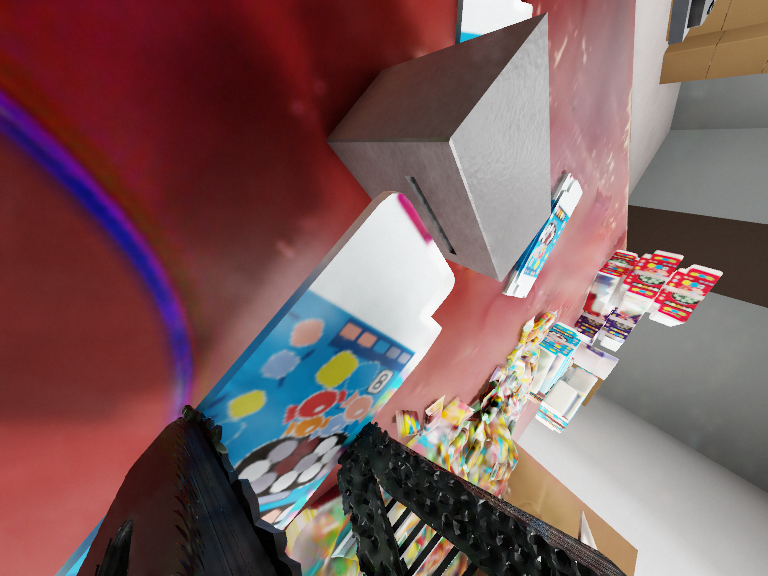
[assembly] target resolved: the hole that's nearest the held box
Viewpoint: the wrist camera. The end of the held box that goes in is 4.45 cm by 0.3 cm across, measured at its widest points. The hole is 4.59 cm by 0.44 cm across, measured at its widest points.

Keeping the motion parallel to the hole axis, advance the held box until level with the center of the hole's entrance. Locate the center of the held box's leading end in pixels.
[465, 197]
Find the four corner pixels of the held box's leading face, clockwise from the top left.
[393, 185], [402, 188], [457, 278], [450, 275]
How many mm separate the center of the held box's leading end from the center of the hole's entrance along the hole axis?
15.8 mm
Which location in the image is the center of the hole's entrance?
[435, 222]
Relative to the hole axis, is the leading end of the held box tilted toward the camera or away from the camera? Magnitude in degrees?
toward, 1 deg
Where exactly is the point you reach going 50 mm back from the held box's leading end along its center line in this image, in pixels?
[315, 382]
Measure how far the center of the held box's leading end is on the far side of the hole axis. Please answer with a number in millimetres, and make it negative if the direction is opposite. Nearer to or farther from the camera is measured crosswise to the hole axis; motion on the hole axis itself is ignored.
-26.6
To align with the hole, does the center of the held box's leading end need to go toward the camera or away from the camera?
away
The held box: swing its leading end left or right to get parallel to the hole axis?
left
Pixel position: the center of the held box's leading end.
[432, 242]
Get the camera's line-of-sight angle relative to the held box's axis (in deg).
73 deg
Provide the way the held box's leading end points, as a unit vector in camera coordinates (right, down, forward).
[0.64, -0.77, 0.03]
